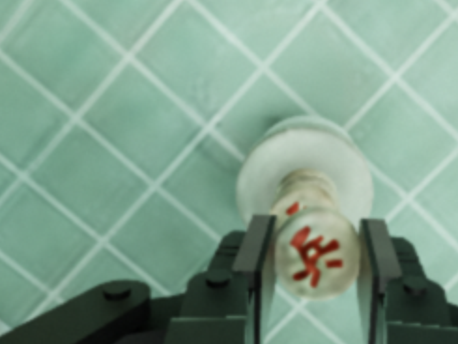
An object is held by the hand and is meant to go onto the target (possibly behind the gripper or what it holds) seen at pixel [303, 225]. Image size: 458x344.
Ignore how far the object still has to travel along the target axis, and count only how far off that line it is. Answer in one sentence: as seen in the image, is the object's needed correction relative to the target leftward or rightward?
Its needed correction is leftward.
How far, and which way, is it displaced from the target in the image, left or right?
5 mm right
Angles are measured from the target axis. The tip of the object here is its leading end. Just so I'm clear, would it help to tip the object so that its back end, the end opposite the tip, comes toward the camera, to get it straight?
No
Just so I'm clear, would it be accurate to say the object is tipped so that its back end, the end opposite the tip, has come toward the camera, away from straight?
Yes
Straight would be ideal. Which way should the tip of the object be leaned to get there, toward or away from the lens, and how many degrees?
Toward the lens, 8°
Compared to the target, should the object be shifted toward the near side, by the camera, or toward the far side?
Toward the far side, 5 mm.
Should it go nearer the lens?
No
